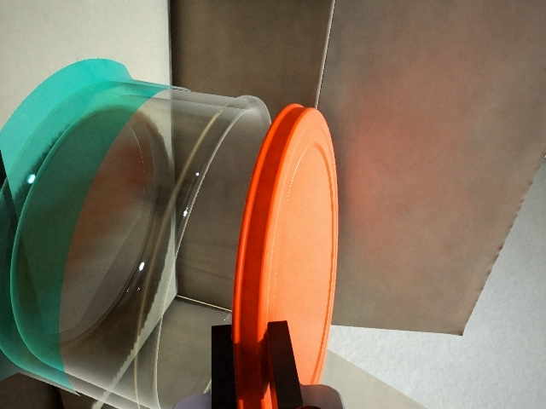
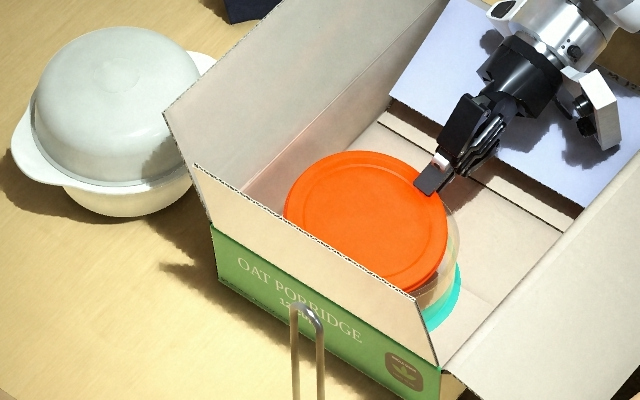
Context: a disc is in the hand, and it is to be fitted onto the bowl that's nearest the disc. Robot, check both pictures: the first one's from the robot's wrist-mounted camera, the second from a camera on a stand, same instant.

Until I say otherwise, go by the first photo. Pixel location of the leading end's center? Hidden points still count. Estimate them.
(292, 272)
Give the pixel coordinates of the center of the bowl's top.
(227, 260)
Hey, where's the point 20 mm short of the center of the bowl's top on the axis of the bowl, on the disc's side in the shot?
(269, 271)
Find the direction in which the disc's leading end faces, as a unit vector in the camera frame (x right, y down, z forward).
[-0.96, -0.05, 0.29]
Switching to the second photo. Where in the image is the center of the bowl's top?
(382, 237)
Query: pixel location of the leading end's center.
(365, 225)
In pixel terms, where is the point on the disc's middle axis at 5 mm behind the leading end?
(366, 222)
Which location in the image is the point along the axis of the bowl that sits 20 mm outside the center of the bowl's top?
(382, 225)
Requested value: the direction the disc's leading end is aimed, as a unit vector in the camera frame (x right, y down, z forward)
[-0.16, 0.49, 0.86]
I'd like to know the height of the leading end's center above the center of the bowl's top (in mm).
28.4
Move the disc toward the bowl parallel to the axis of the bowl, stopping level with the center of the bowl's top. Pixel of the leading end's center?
(365, 242)
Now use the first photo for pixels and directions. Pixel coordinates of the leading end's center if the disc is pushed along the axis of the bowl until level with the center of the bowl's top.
(236, 257)
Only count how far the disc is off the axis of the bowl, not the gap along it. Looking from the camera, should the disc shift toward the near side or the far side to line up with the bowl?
Near side
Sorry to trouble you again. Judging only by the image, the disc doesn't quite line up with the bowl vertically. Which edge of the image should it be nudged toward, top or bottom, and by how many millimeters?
Bottom, 2.5 mm
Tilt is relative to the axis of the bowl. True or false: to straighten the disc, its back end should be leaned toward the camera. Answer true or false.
false
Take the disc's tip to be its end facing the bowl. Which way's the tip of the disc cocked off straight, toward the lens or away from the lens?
Away
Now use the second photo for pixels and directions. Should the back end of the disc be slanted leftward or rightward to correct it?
It should be slanted leftward.
